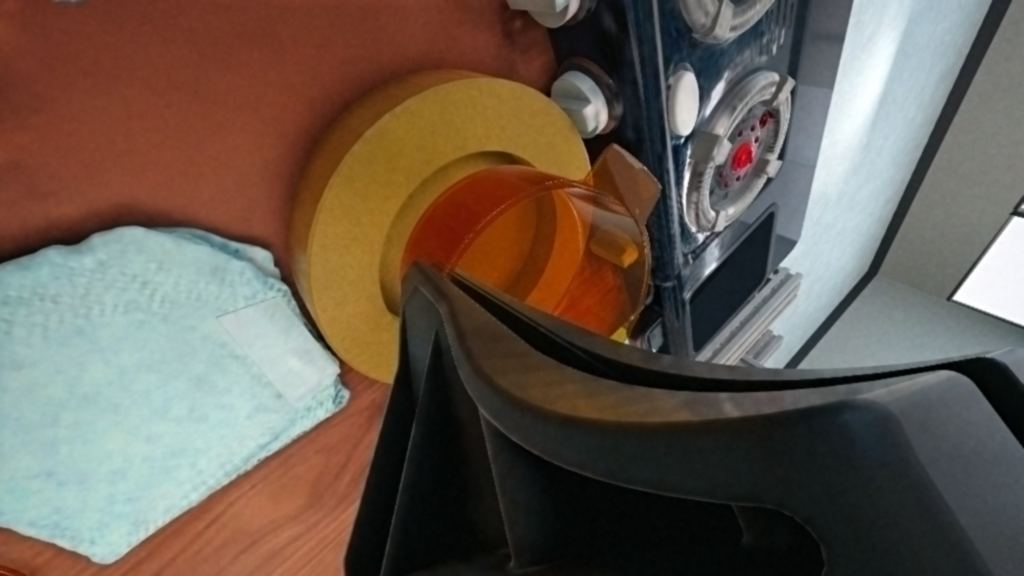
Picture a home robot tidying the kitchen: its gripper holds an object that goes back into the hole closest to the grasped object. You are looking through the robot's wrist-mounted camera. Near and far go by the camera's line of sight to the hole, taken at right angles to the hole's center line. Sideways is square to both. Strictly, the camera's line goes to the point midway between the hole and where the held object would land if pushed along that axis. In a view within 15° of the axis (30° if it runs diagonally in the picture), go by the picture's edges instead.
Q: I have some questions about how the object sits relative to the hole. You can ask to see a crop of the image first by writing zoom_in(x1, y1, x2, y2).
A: zoom_in(290, 0, 640, 350)
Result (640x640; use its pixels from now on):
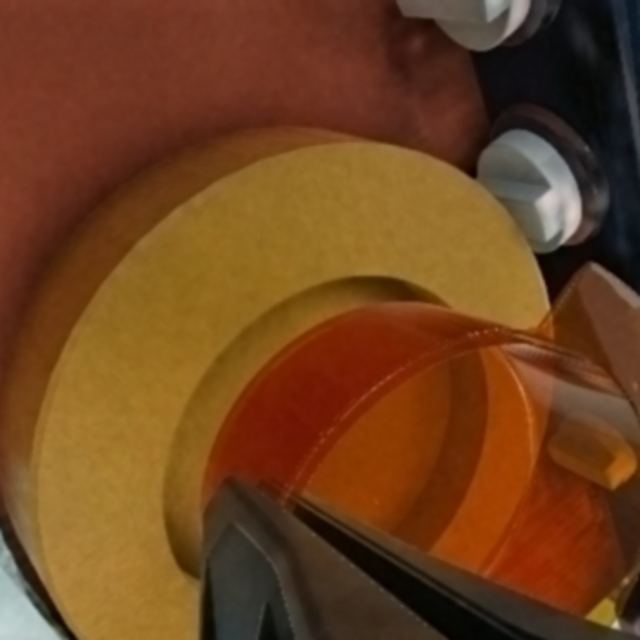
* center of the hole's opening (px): [346, 468]
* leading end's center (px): [385, 494]
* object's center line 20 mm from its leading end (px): [433, 531]
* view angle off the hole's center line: 43°
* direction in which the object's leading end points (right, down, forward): [-0.50, -0.41, 0.77]
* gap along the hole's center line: 1.52 cm
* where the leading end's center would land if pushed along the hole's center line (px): [348, 465]
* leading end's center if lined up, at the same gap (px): [383, 496]
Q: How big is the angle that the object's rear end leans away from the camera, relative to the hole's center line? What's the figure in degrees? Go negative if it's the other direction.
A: -9
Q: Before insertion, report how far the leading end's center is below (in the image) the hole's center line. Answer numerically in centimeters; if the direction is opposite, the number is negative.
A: -0.07
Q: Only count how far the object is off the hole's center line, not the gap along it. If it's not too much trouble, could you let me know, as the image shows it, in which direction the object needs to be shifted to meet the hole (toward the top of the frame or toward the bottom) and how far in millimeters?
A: Toward the bottom of the frame, 0.7 mm
